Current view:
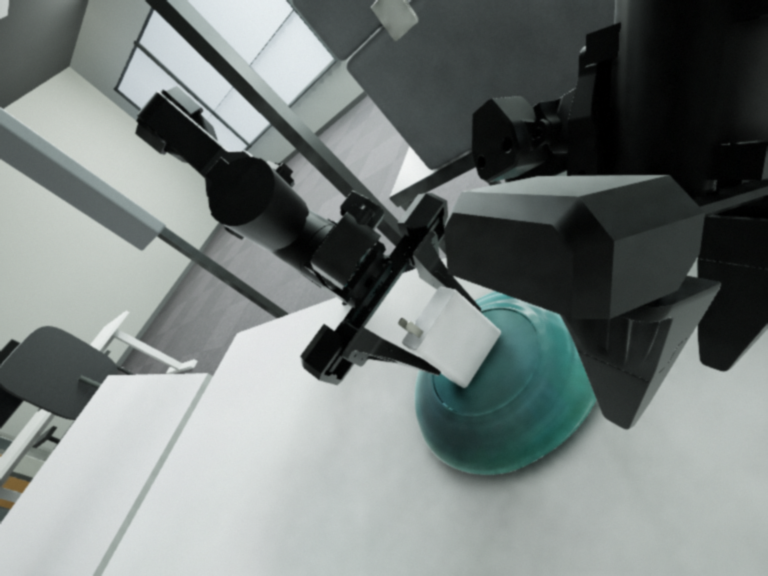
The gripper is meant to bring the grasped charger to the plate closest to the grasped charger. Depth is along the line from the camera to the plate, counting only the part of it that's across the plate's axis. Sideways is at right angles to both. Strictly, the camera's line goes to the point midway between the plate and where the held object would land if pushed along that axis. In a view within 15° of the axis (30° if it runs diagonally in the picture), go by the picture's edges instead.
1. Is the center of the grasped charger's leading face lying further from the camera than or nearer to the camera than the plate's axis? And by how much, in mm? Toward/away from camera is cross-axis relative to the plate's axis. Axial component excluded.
5.8 mm further
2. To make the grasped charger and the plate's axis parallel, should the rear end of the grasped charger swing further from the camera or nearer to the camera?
nearer
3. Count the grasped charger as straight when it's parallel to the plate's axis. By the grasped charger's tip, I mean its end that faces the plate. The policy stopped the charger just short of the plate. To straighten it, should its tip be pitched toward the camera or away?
Its tip should be pitched away from the camera.
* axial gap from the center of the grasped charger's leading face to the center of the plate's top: 1.9 mm
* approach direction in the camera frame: [0.65, 0.58, 0.49]
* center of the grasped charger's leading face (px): (475, 355)
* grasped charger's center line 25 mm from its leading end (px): (456, 340)
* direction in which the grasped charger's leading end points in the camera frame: [0.71, 0.58, 0.41]
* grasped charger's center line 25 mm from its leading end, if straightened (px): (458, 341)
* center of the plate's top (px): (480, 359)
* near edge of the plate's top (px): (524, 398)
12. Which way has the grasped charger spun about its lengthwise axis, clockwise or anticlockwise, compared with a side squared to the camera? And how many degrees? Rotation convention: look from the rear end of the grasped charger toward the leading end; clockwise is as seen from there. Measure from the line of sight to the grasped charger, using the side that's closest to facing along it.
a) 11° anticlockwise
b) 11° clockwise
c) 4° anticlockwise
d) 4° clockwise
a
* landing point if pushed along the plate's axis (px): (476, 356)
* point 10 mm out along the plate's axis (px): (474, 353)
